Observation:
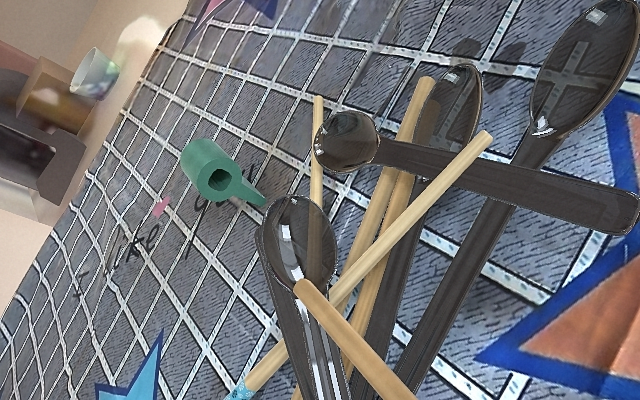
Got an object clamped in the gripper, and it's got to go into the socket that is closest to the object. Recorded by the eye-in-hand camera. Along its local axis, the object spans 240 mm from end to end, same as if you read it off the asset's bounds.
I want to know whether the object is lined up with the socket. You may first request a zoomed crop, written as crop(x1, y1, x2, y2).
crop(110, 70, 360, 320)
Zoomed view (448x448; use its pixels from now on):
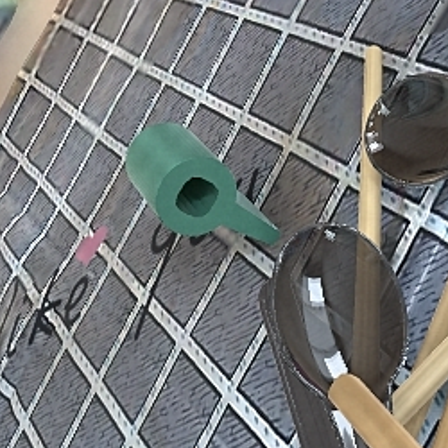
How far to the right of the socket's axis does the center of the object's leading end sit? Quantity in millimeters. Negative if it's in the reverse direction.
-5
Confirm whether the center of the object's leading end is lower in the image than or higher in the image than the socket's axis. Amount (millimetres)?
2 mm higher
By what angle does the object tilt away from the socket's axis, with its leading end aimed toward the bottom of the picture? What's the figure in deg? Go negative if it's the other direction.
4
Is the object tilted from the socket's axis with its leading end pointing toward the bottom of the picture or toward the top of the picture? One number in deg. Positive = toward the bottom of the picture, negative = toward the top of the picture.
4
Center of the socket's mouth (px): [197, 197]
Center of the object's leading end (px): [343, 387]
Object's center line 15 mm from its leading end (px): [371, 420]
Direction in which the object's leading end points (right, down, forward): [-0.43, -0.33, 0.84]
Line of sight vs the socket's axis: 28°
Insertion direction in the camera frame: [-0.46, -0.39, 0.80]
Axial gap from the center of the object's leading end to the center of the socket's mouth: 121 mm
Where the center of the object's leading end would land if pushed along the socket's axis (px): [180, 194]
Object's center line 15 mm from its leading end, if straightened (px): [373, 423]
